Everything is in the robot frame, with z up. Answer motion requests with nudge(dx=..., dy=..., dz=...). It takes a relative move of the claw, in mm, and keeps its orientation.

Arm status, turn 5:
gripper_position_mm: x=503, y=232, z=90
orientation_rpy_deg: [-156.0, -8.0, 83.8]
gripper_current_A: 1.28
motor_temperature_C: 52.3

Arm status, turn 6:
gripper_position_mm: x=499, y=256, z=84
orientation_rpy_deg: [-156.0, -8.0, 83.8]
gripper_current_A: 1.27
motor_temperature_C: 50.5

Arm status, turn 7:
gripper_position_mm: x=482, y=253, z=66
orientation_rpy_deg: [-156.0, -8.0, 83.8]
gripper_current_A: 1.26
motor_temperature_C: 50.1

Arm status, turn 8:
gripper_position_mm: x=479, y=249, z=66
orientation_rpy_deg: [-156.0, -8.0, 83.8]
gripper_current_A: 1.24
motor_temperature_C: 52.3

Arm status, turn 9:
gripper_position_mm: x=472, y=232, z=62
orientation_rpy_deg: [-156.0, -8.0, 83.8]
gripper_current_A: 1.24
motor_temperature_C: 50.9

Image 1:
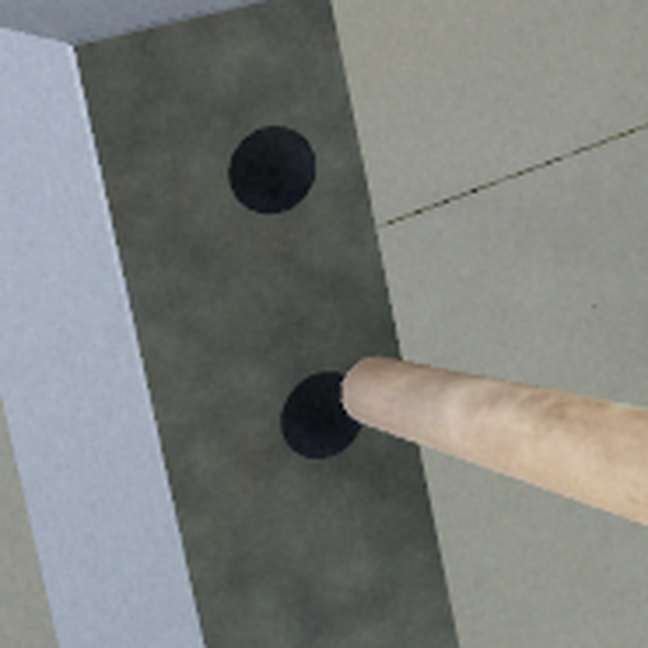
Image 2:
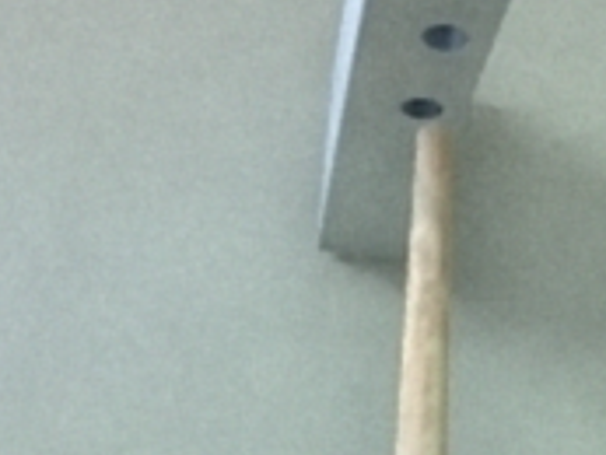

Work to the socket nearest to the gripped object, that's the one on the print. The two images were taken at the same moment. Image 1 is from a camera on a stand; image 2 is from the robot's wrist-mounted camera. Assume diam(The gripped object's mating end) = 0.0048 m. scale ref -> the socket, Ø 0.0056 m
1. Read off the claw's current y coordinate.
232 mm
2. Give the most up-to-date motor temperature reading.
50.9 C
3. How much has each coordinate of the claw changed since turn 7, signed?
x=-10, y=-21, z=-4
